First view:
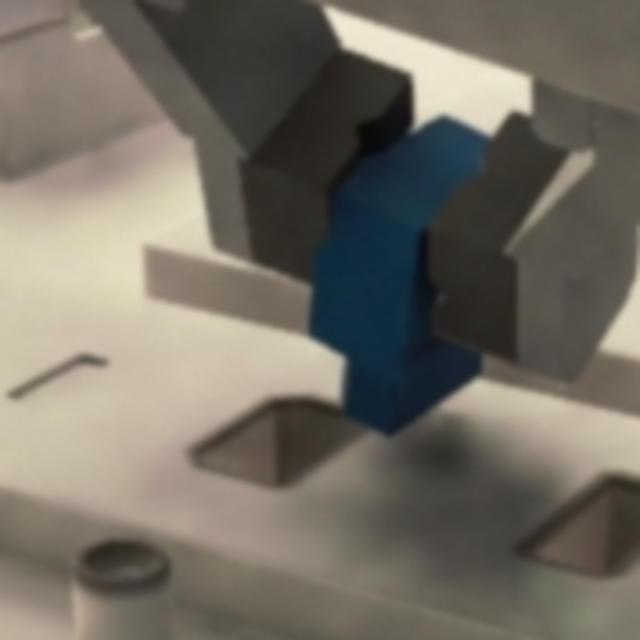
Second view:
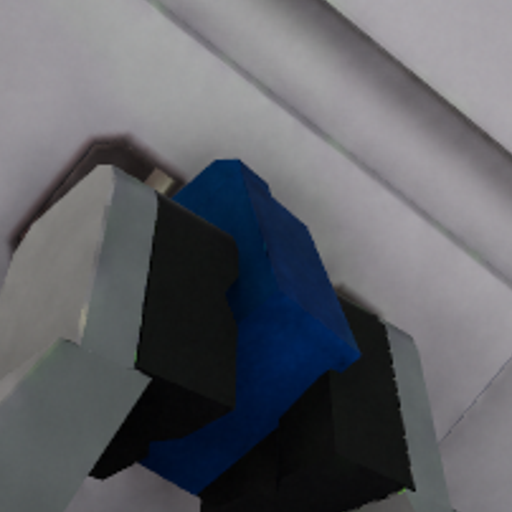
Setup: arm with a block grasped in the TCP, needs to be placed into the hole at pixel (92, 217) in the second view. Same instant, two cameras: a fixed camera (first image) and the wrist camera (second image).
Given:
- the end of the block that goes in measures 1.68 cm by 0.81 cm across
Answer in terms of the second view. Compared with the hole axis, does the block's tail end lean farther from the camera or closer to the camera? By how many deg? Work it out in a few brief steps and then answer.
If it were straight, the block would be seen about 27° from end-on
It's seen about 38° from end-on
Its tail end leans 38 - 27 = 11° farther from the camera, so its leading end points closer to the camera
Final answer: 11° farther
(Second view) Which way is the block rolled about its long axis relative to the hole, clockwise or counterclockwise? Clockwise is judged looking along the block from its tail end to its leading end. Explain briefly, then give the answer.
Across its leading end, its midline runs from (150, 252) to (248, 166)
Matched to the hole, that would run from (156, 256) to (242, 162)
So it's rolled about 7° clockwise
Final answer: Clockwise
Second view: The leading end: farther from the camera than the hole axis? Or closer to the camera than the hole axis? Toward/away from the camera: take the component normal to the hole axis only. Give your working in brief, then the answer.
The second view: leading end at (198, 210), hole at (92, 217)
The first view: leading end at (406, 391), hole at (282, 436)
Let g be the gap along the axis, d the offset away from the second view's camera, and s the offset to the right in the second view
s ≈ 13.3 mm
In the second view it looks -1.8 mm out along the axis: 0.46 g + 0.88 d - 0.14 s = -1.8
In the first view it looks 4.8 mm out along the axis: 0.91 g - 0.4 d + 0.06 s = 4.8
Solving: g = 3.6 mm, d = -1.8 mm
Final answer: Closer
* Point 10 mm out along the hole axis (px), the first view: (282, 345)
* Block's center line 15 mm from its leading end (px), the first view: (421, 266)
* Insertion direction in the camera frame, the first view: [-0.05, 0.87, 0.49]
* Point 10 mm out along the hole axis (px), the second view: (86, 260)
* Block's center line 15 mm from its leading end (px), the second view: (217, 302)
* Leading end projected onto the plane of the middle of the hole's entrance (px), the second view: (196, 196)
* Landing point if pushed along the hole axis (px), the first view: (405, 423)
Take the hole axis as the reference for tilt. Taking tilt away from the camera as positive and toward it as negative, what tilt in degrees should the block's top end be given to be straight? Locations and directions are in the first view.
+10°
